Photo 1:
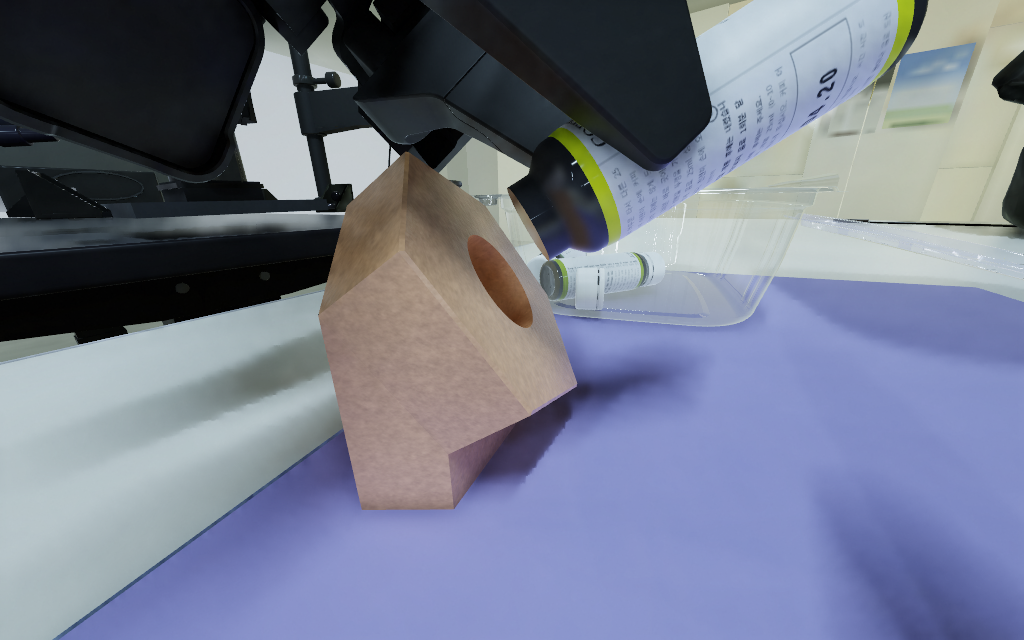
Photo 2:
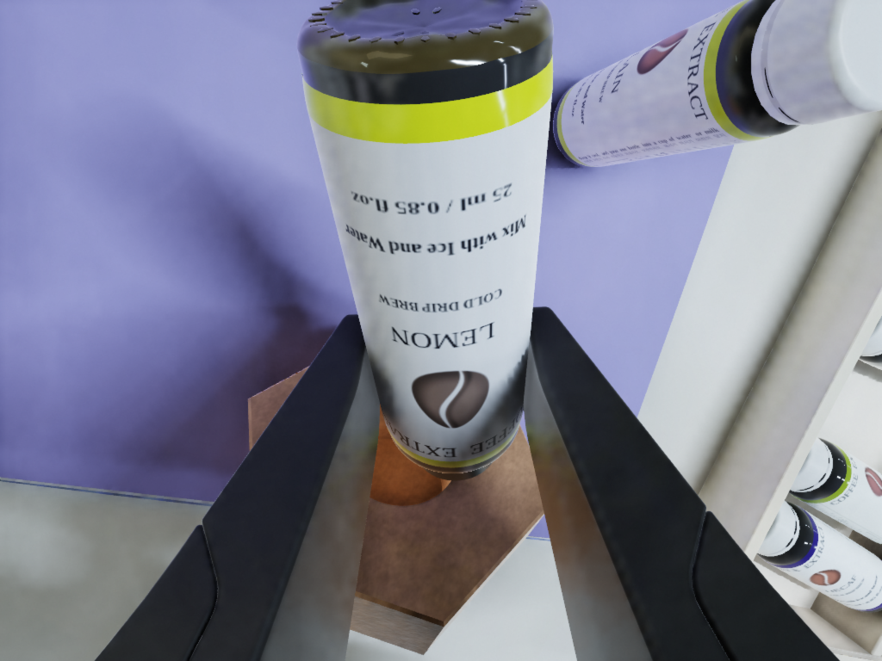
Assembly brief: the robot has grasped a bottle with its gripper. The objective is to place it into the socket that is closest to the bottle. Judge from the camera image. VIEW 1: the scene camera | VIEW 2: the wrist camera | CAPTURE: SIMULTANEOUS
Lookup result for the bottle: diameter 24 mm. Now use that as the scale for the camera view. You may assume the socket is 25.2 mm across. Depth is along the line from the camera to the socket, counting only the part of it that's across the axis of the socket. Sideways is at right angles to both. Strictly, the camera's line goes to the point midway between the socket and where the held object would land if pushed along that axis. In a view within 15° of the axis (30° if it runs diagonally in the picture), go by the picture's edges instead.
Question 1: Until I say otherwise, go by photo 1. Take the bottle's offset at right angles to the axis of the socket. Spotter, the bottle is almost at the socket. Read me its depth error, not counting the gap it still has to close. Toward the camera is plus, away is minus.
+7.9 mm
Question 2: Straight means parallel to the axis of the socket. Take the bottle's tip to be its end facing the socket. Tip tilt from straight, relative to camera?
15° toward the camera.
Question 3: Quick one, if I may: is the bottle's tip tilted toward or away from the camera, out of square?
Toward
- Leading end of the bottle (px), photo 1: x=528, y=225
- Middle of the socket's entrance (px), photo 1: x=502, y=280
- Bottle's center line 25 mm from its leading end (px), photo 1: x=639, y=155
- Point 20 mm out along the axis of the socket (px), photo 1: x=576, y=232
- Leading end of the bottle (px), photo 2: x=455, y=441
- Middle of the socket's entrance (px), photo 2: x=400, y=448
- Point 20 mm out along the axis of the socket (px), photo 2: x=416, y=390
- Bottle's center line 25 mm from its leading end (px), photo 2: x=448, y=350
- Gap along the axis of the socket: 13.3 mm
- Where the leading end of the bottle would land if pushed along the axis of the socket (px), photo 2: x=441, y=476
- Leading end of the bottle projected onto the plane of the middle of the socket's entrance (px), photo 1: x=476, y=261
